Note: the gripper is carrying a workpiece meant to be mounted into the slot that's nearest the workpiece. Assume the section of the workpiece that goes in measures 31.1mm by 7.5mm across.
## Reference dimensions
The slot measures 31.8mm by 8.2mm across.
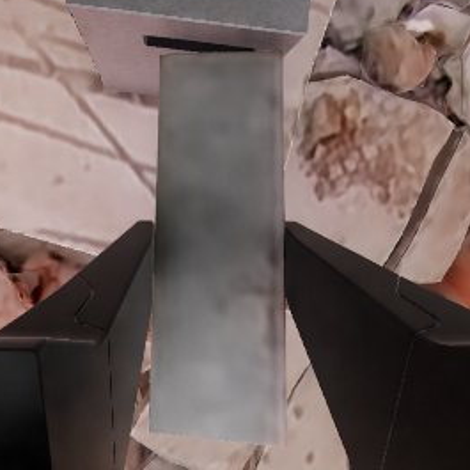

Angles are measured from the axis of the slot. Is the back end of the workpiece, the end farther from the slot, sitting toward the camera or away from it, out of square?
Away from it

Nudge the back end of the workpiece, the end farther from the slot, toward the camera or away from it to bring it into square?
Toward the camera

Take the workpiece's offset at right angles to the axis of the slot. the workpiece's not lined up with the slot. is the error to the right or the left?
to the right

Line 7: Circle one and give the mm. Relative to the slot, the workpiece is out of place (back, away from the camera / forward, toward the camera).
Forward, toward the camera, 4.3 mm

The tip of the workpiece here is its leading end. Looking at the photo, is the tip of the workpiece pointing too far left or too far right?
It's pointing too far left.

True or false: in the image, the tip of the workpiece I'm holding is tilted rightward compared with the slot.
False

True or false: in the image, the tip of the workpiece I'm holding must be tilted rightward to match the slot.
True
